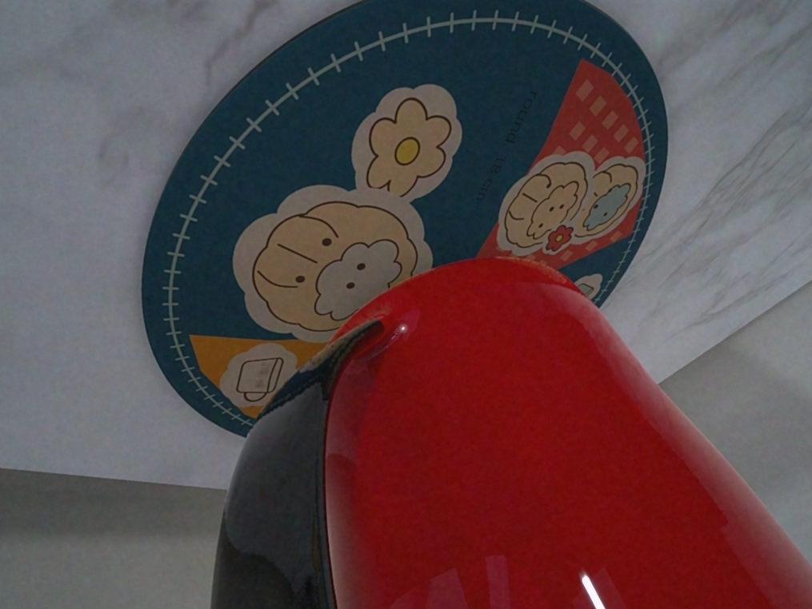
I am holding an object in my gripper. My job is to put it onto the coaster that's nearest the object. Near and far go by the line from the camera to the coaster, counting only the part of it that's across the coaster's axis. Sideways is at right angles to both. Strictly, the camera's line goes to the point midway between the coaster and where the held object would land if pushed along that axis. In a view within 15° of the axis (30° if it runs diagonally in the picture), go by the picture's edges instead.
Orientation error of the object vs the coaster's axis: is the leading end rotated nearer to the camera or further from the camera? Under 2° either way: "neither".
neither
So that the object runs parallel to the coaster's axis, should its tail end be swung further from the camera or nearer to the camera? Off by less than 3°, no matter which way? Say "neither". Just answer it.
neither
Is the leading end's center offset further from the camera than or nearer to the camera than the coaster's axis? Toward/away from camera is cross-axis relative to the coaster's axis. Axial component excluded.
Nearer
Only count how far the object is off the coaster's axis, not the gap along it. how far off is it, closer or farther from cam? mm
closer, 8.9 mm
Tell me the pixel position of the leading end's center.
[445, 354]
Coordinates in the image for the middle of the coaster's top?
[442, 300]
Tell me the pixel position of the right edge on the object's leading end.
[565, 294]
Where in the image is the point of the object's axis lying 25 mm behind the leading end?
[478, 427]
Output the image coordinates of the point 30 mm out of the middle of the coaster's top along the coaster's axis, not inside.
[483, 363]
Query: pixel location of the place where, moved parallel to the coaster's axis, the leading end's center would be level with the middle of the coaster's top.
[414, 299]
